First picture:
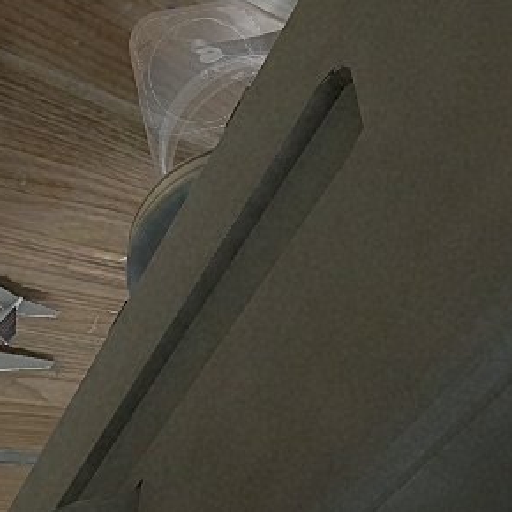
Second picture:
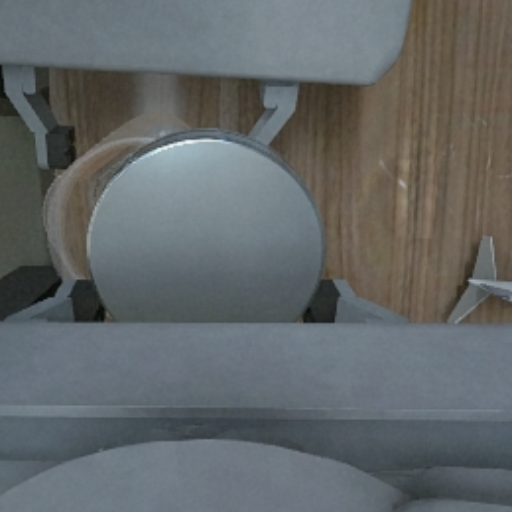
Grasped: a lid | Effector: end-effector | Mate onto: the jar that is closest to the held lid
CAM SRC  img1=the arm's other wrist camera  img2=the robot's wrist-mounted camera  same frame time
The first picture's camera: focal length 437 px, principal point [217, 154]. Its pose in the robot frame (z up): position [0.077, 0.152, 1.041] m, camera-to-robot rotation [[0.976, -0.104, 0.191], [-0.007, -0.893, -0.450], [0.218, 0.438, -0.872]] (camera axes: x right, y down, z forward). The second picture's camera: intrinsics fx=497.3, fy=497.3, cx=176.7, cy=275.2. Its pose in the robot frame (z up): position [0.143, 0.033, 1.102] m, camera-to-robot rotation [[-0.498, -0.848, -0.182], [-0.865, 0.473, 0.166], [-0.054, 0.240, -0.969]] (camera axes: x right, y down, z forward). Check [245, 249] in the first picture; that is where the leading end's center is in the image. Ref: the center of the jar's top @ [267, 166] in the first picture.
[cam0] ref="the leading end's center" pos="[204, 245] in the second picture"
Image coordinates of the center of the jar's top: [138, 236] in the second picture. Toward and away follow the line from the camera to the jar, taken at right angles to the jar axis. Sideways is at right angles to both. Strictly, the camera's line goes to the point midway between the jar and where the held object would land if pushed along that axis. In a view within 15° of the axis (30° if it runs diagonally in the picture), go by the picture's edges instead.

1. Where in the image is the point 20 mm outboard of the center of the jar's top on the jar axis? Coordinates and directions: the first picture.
[286, 193]
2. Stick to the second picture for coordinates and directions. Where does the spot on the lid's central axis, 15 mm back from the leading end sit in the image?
[204, 260]
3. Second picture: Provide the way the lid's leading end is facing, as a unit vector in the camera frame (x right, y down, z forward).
[0.05, -0.40, 0.92]
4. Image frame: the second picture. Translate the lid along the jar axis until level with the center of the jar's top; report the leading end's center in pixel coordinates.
[204, 237]
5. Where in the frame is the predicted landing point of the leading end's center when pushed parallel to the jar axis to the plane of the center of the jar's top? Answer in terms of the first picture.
[232, 221]
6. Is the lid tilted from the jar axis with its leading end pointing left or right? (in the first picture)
right
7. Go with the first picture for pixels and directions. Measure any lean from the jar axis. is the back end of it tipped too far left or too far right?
left
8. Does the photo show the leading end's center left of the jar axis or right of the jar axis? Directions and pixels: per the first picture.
left
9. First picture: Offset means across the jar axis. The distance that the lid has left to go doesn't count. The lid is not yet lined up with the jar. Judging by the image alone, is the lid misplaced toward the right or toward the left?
Toward the left
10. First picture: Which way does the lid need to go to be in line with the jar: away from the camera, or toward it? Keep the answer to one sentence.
It needs to go toward the camera.
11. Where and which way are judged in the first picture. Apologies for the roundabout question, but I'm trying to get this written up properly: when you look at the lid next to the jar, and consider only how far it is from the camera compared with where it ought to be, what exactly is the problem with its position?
It's too far from the camera
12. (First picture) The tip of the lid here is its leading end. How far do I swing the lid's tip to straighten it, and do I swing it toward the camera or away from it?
8°, toward the camera
